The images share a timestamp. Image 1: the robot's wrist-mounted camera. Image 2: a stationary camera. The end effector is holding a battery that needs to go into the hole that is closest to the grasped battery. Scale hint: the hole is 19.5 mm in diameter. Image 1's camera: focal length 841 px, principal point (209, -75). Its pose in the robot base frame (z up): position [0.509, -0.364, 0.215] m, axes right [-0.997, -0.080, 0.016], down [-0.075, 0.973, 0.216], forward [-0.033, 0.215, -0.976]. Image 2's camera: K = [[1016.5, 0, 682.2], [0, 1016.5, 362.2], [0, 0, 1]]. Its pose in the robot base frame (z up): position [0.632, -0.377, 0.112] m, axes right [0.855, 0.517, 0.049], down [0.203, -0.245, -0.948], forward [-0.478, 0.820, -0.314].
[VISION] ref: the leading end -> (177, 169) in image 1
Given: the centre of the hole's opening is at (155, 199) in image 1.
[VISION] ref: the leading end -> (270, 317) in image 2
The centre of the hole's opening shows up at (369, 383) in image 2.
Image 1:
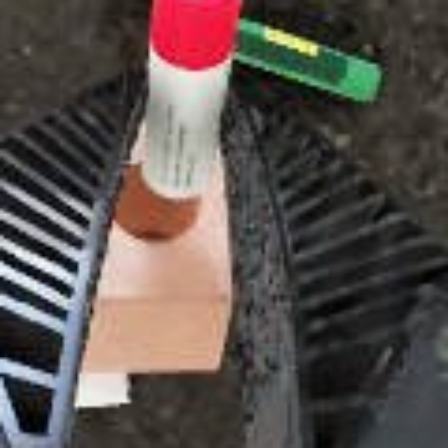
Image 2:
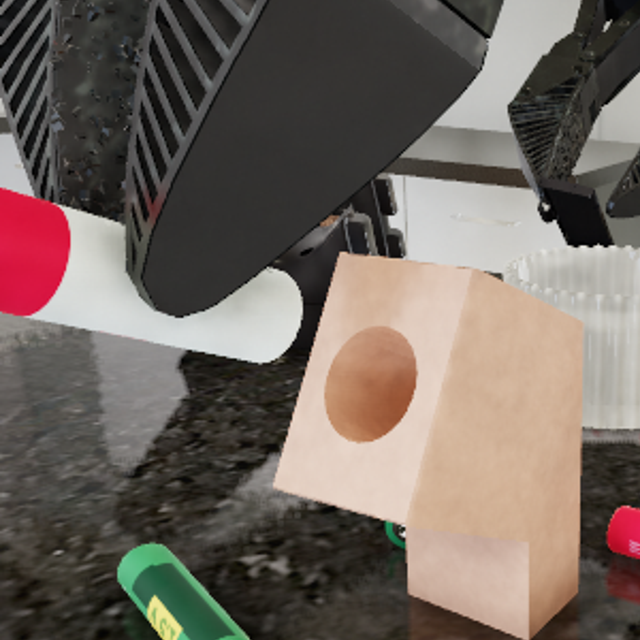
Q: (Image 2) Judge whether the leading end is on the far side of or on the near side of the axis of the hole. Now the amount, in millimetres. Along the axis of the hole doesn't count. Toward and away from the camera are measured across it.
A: far side, 4 mm
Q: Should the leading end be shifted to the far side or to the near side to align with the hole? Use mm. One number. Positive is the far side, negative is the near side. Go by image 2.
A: -4
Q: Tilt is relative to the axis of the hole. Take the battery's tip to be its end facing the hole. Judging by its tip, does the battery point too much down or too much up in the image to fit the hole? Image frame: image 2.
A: up
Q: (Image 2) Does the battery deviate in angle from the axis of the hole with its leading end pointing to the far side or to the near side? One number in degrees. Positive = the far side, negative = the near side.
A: -1
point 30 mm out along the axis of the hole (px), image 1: (160, 111)
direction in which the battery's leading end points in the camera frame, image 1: [-0.09, 0.80, 0.59]
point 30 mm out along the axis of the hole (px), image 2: (216, 338)
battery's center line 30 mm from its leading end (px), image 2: (71, 268)
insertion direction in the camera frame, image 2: [0.43, 0.23, 0.87]
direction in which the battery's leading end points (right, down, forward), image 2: [0.46, 0.16, 0.87]
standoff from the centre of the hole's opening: 19 mm
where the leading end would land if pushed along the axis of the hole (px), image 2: (362, 348)
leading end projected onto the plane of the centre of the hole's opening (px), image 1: (172, 222)
